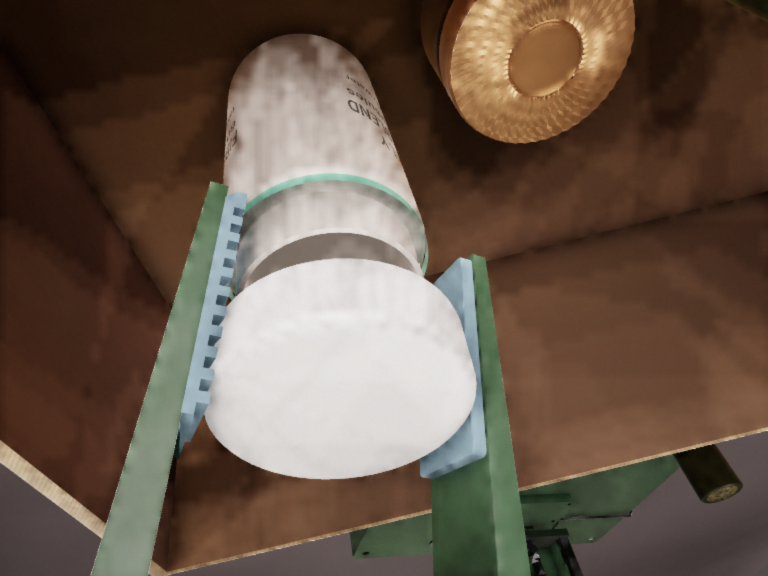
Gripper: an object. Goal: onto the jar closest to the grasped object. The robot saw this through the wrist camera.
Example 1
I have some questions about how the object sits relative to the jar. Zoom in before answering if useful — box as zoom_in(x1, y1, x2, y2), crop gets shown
zoom_in(130, 50, 560, 480)
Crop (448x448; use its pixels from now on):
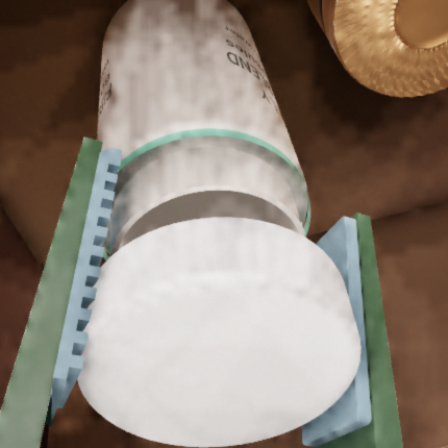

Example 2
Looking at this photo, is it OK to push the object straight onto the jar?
Not yet. Tilt the object's back end 3.8° right, pivoting on its leading end. Shift the object 1.9 mm away from the camera. Then slide it straight on.
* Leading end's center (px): (218, 311)
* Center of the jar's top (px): (211, 264)
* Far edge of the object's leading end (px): (229, 384)
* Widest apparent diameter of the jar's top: 200 px
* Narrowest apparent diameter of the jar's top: 142 px
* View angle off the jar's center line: 44.8°
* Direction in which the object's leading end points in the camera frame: [-0.11, -0.68, 0.73]
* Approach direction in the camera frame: [-0.17, -0.68, 0.72]
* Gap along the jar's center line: 15.3 mm
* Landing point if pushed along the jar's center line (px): (209, 258)
